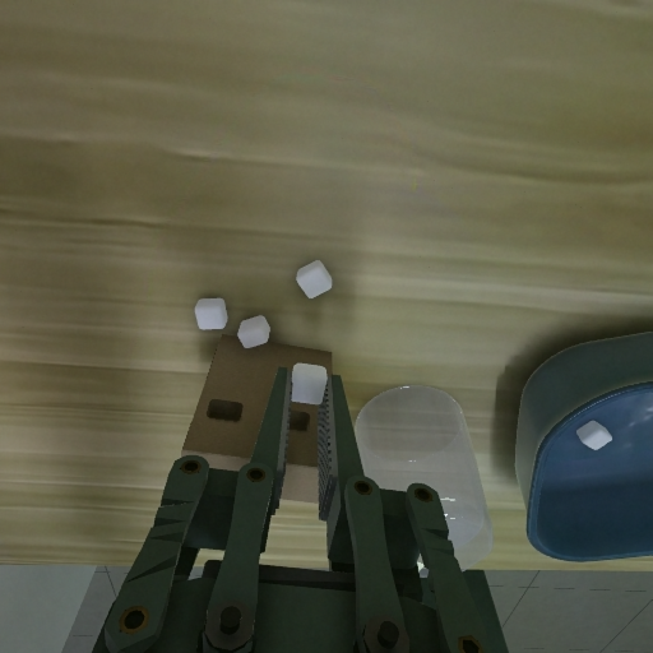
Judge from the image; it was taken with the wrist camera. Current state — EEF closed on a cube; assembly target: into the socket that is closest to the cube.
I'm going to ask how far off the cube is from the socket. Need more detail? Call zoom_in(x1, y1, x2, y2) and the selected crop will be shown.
zoom_in(230, 340, 360, 470)
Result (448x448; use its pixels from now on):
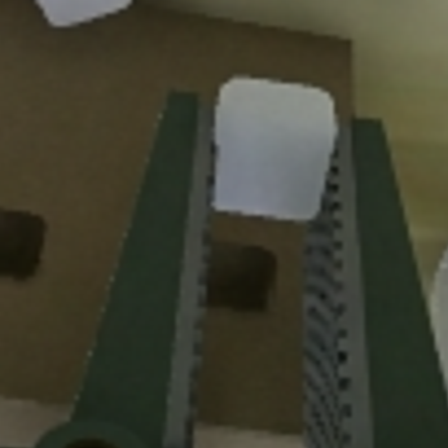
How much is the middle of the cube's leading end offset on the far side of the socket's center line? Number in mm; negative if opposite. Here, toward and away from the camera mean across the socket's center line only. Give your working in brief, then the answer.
Leading end at (261, 197), socket at (220, 273)
Gap along the axis ≈ 22.5 mm
Pushed straight in, it lands at (233, 308)
Its miss has a component of 31.0 px to the near side
Scale that way ≈ 4.85 px/mm
Offset = 31.0 / 4.85 = 6.4 mm
=> -6.4
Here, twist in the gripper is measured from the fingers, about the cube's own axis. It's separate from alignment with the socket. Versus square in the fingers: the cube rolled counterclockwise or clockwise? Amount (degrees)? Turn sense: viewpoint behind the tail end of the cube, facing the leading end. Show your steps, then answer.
Across its leading end, its midline runs from (205, 190) to (315, 205)
Square in the fingers, that would run from (205, 190) to (315, 205)
So it's rolled about 0°
=> 0 degrees
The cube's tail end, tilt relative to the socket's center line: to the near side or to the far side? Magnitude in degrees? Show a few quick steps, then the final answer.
If it were straight, the cube would be seen about 48° from end-on
It's seen about 57° from end-on
Its tail end leans 57 - 48 = 9° to the far side, so its leading end points to the near side
=> 9 degrees to the far side
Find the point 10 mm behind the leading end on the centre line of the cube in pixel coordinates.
(272, 137)
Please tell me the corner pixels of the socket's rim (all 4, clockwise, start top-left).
(168, 233), (277, 249), (275, 315), (160, 299)
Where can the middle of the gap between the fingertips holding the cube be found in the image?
(263, 188)
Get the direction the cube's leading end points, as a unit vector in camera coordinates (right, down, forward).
[-0.18, 0.90, 0.39]
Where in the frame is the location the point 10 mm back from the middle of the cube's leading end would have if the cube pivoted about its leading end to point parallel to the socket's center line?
(274, 144)
